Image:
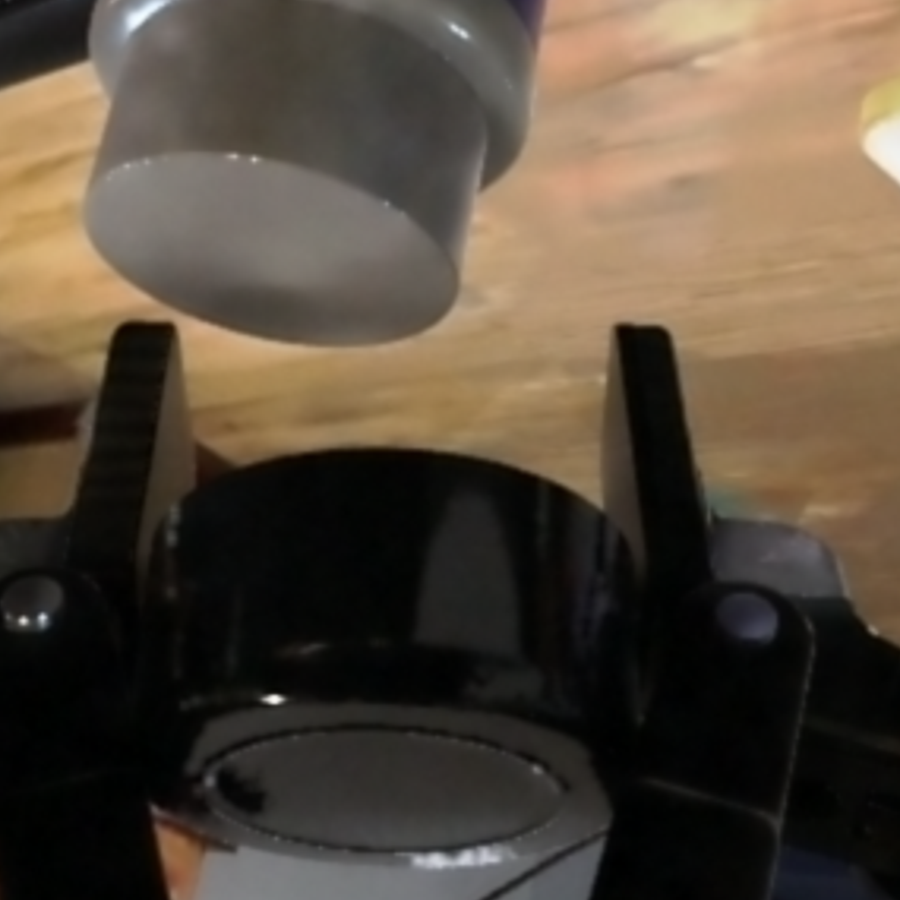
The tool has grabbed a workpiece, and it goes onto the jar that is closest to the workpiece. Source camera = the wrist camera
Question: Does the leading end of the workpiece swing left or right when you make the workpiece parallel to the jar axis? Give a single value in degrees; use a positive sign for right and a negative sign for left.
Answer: +7
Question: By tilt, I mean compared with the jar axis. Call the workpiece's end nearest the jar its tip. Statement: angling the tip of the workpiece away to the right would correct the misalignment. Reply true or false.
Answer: true
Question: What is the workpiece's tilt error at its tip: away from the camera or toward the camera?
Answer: The tip is off by 11° away from the camera.
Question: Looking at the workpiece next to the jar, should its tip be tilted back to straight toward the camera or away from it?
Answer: Its tip should be tilted back toward the camera.
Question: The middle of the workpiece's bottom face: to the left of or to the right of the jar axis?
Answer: Right
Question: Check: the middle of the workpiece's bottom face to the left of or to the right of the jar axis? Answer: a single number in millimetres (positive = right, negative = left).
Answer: +18
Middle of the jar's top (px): (270, 262)
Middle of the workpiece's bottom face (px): (392, 570)
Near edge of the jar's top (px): (279, 163)
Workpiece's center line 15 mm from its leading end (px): (385, 722)
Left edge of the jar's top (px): (79, 221)
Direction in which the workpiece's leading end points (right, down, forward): [0.03, -0.84, 0.54]
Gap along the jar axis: 30 mm
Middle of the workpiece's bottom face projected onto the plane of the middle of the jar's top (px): (444, 290)
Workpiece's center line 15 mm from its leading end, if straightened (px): (362, 728)
